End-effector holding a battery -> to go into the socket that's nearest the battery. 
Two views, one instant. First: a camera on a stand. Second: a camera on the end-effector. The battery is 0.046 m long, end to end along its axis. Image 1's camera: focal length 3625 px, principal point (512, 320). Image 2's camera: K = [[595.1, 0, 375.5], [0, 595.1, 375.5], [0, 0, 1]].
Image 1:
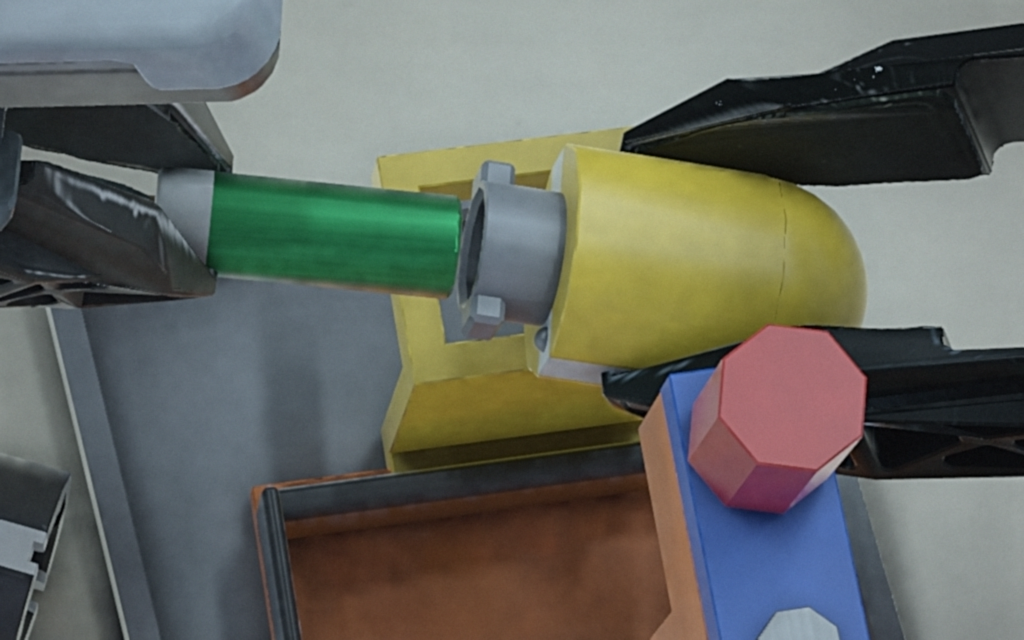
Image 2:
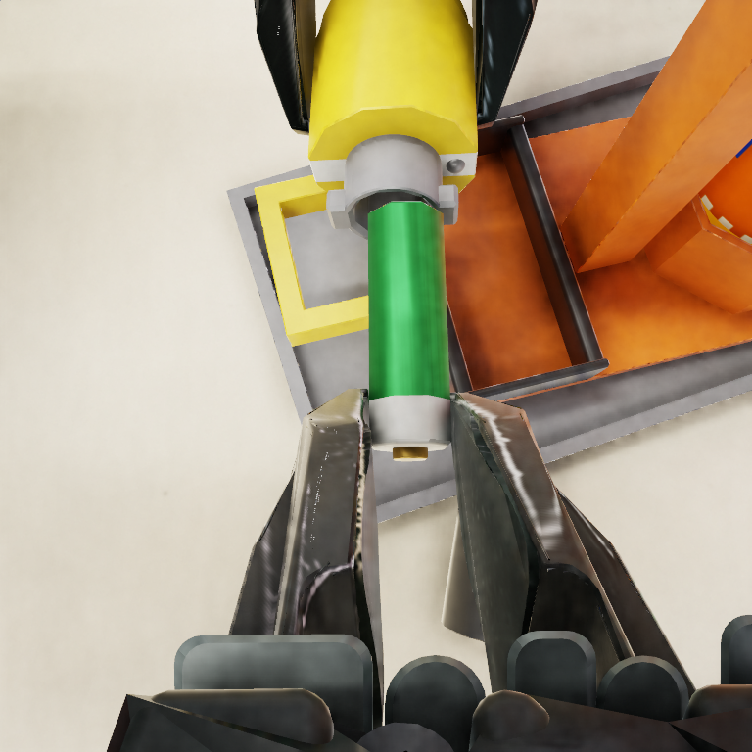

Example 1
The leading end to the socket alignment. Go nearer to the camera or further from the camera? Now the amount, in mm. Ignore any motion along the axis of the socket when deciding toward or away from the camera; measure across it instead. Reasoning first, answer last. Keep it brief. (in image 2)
Image 2: leading end at (404, 217), socket at (392, 218)
Image 1: leading end at (456, 248), socket at (471, 247)
Let g be the gap along the axis, d the offset away from image 2's camera, and s the offset to the right in image 2
s ≈ 2.4 mm
In image 2 it looks -0.1 mm out along the axis: 0.84 g + 0.55 d - 0.01 s = -0.1
In image 1 it looks 2.1 mm out along the axis: 0.99 g + 0.15 d - 0.06 s = 2.1
Solving: g = 3.0 mm, d = -4.7 mm
So: further, 4.7 mm

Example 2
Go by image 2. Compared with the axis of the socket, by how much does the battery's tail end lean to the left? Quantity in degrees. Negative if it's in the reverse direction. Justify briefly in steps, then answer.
Leading end at (404, 217)
30 mm back along its center line: (408, 370)
If it were straight, that would be at (404, 366)
The difference has a component of 4.1 px to the right
At about 5.65 px/mm, that's 4.1 / 5.65 = 0.7 mm
Its tail end leans asin(0.7 / 30) = 1° that way, so its leading end points to the left
So: -1

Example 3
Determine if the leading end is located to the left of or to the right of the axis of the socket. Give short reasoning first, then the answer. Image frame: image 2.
Leading end at (404, 217), socket at (392, 218)
Gap along the axis ≈ 3.0 mm
Pushed straight in, it lands at (404, 204)
Its miss has a component of 12.1 px to the right
Scale that way ≈ 5.1 px/mm
Offset = 12.1 / 5.1 = 2.4 mm
So: right

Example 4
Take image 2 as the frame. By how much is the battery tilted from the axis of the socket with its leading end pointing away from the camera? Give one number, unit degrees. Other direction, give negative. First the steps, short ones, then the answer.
Leading end at (404, 217)
30 mm back along its center line: (408, 370)
If it were straight, that would be at (404, 366)
The difference has a component of 4.7 px further from the camera
At about 1.84 px/mm, that's 4.7 / 1.84 = 2.6 mm
Its tail end leans asin(2.6 / 30) = 5° that way, so its leading end points nearer to the camera
So: -5
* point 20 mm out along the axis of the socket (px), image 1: (337, 226)
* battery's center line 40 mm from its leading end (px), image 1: (181, 220)
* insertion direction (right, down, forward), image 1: [0.97, 0.15, 0.17]
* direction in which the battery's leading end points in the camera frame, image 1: [0.99, 0.10, 0.10]
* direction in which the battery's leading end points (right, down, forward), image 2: [-0.01, -0.97, 0.23]
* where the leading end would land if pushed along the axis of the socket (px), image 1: (476, 251)

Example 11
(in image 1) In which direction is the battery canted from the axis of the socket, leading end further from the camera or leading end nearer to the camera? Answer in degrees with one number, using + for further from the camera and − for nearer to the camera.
-4

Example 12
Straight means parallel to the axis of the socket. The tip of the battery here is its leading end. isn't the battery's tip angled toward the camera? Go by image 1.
yes

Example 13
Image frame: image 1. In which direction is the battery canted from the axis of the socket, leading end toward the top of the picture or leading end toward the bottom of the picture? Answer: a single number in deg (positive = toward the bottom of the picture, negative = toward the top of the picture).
-3
